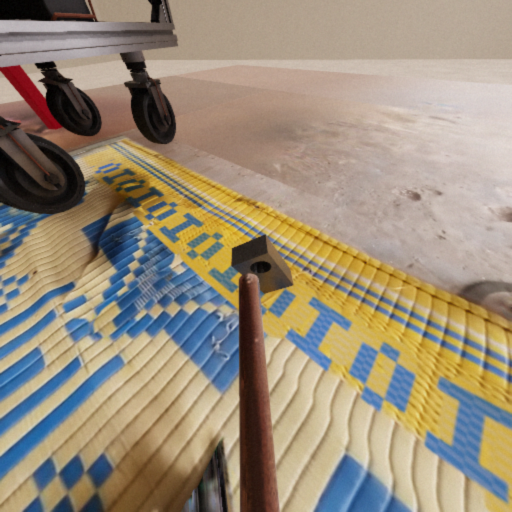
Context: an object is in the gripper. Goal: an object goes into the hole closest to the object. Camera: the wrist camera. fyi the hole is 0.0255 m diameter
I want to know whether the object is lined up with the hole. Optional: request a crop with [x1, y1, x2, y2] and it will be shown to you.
[180, 200, 330, 350]
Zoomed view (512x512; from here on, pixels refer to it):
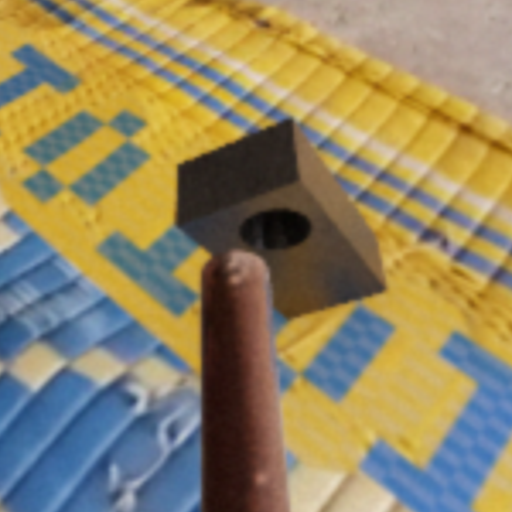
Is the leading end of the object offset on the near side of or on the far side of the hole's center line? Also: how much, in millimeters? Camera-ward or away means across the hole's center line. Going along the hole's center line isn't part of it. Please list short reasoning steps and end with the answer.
Leading end at (234, 268), hole at (275, 230)
Gap along the axis ≈ 20.5 mm
Pushed straight in, it lands at (232, 216)
Its miss has a component of 17.3 px to the near side
Scale that way ≈ 1.66 px/mm
Offset = 17.3 / 1.66 = 10.4 mm
So: Near side, 10.4 mm
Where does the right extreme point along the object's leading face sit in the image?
(267, 266)
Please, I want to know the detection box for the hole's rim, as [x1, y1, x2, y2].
[239, 209, 311, 250]
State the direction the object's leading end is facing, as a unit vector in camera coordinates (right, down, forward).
[-0.07, -0.77, 0.64]
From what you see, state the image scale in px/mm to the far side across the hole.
1.6
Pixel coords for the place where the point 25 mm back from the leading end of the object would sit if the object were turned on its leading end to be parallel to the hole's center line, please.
(237, 342)
